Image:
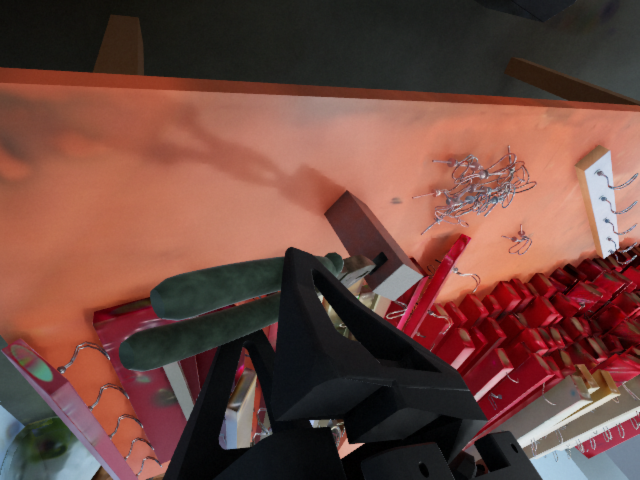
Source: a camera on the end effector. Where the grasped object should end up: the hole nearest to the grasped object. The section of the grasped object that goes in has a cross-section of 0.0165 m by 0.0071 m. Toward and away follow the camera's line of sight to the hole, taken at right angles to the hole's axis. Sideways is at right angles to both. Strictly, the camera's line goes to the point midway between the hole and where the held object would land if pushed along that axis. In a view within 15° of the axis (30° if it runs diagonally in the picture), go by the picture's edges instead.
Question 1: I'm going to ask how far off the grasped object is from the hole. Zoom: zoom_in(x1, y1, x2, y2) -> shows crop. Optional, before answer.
zoom_in(320, 210, 420, 310)
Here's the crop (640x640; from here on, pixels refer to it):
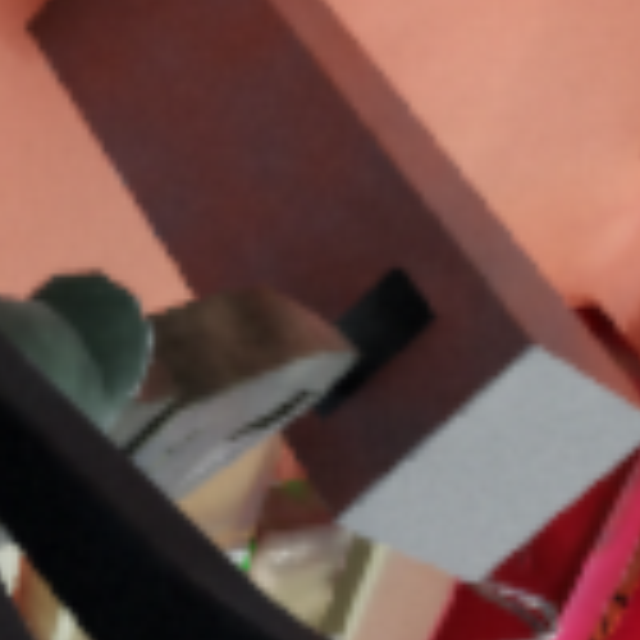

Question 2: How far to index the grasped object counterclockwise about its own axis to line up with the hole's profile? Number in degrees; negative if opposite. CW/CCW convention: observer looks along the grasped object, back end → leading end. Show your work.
Across its leading end, its midline runs from [313, 349] to [340, 380]
Matched to the hole, that would run from [313, 350] to [340, 380]
So it's rolled about 1° clockwise
=> 1

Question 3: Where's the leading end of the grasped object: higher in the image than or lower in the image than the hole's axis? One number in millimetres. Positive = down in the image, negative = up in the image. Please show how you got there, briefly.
Leading end at [327, 365], hole at [360, 342]
Gap along the axis ≈ 3.9 mm
Pushed straight in, it lands at [345, 374]
Its miss has a component of 35.7 px down in the image
Scale that way ≈ 8.47 px/mm
Offset = 35.7 / 8.47 = 4.2 mm
=> 4.2

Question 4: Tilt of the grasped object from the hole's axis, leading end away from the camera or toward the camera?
away

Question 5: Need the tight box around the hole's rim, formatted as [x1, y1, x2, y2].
[285, 262, 438, 421]

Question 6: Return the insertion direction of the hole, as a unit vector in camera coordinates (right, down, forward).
[0.64, 0.34, 0.69]

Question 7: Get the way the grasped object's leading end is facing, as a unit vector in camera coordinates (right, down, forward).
[0.55, -0.05, 0.83]
